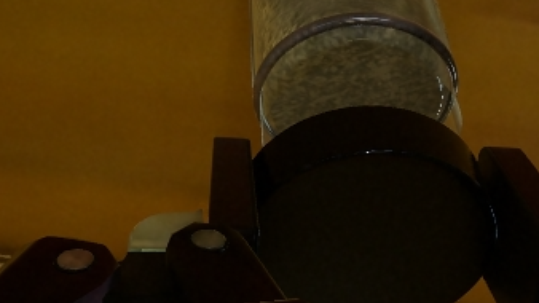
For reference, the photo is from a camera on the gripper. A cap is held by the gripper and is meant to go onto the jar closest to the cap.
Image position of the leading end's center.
(358, 201)
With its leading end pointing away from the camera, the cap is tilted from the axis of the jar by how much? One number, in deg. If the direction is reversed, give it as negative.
7
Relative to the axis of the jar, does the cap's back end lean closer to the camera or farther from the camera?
Closer
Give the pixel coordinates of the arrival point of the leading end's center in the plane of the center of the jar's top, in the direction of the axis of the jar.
(347, 124)
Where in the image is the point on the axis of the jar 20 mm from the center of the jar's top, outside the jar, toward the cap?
(372, 213)
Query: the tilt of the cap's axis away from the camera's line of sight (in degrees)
44°
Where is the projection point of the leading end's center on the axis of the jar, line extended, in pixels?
(372, 211)
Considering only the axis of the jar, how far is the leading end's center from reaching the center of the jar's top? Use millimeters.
20 mm
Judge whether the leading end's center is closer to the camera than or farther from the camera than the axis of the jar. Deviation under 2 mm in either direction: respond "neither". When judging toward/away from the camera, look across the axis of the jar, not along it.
Closer
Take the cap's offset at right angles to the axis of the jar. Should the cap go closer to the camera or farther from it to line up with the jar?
Farther
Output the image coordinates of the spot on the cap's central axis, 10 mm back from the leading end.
(366, 240)
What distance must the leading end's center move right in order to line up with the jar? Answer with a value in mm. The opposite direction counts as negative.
2
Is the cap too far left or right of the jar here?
left
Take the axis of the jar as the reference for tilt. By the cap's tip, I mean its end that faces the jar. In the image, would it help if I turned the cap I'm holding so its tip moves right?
Yes
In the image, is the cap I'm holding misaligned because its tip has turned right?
No
